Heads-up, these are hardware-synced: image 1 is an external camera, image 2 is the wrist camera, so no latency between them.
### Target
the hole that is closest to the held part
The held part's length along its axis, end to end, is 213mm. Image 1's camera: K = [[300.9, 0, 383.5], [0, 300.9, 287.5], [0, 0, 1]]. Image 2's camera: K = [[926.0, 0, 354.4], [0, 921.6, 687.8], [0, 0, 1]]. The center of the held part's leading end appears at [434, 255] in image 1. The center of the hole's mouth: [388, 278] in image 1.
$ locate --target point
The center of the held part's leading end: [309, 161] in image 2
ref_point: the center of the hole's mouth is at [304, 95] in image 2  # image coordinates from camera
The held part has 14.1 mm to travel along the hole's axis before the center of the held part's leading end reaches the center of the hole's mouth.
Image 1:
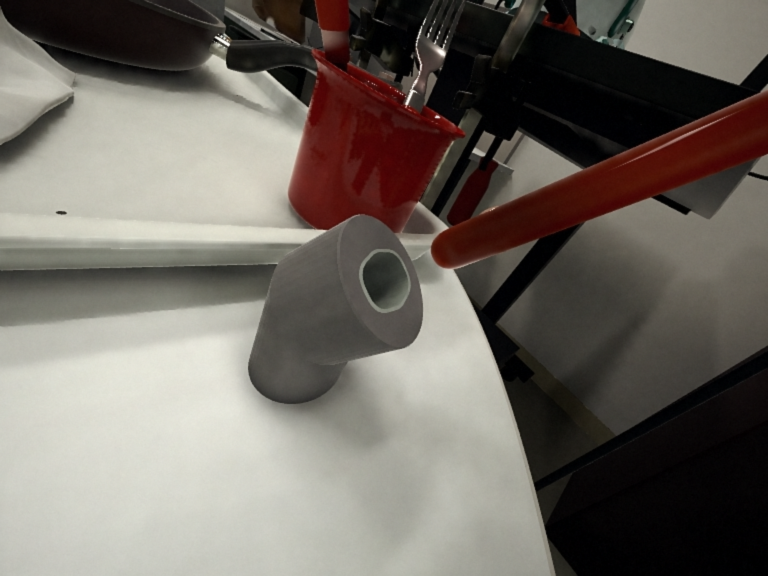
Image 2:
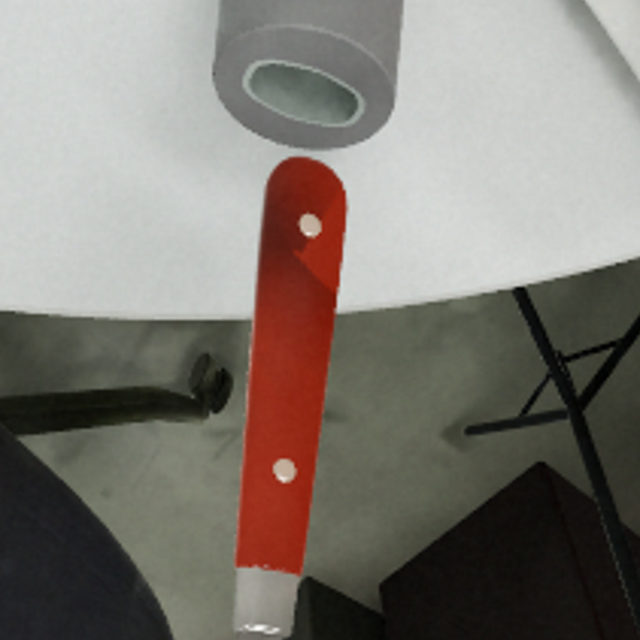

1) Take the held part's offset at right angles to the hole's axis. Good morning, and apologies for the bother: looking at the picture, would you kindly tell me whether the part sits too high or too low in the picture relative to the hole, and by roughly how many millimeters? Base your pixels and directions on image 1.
Too high, by 1.3 mm

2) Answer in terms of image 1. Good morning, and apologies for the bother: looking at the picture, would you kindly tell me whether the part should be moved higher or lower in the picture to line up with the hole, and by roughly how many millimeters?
Lower, by 1.3 mm

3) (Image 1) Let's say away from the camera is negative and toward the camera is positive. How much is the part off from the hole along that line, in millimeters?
-2.0 mm

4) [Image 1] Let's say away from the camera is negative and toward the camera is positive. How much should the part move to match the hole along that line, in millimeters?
+2.0 mm
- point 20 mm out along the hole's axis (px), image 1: [455, 252]
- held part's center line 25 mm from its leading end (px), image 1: [538, 213]
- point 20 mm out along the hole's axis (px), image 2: [296, 188]
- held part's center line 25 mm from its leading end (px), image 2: [298, 278]
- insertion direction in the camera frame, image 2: [0.09, -1.00, 0.03]
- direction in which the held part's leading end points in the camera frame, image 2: [0.10, -0.99, 0.04]
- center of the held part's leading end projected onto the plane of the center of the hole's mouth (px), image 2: [315, 95]
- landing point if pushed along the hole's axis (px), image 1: [389, 273]

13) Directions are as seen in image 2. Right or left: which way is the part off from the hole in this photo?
It's off to the right.

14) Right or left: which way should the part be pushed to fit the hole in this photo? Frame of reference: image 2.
It should be pushed to the left.
